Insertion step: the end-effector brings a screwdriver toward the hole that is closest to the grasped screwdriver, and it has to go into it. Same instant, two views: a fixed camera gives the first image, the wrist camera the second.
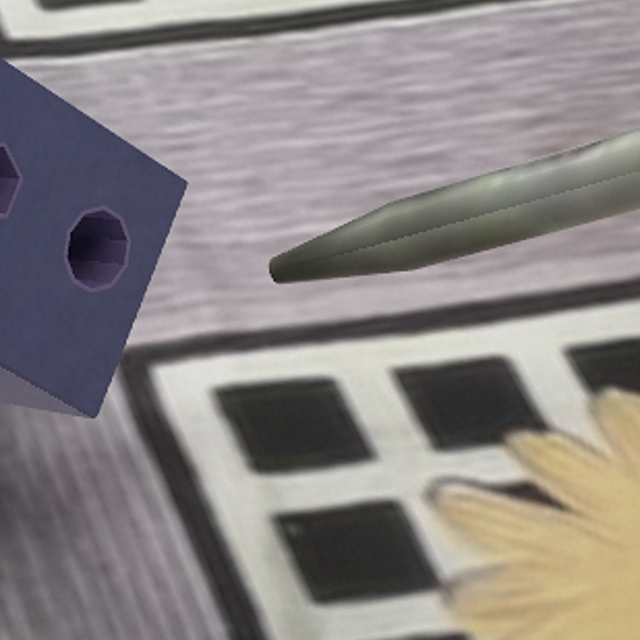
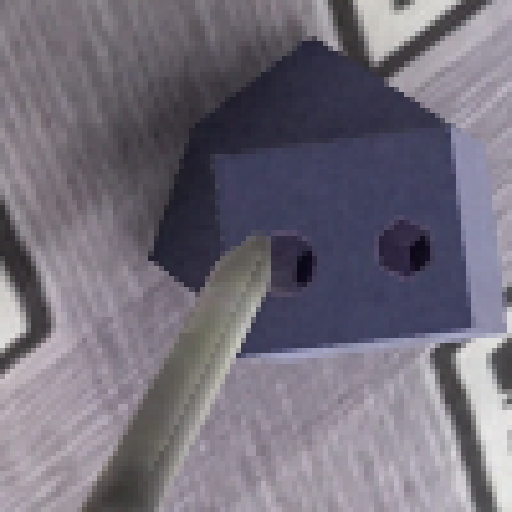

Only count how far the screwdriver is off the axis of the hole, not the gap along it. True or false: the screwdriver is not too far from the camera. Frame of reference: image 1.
True

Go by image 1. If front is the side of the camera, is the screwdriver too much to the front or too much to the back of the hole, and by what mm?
Too much to the front, 2.5 mm.

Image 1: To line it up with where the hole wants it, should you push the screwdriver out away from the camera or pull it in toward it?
Push out

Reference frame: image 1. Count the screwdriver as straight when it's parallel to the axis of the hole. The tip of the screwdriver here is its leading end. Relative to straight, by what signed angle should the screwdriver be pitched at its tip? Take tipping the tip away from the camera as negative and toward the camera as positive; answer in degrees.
-4°

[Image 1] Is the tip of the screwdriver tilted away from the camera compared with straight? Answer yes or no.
no

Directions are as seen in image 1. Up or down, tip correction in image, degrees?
Up 17°
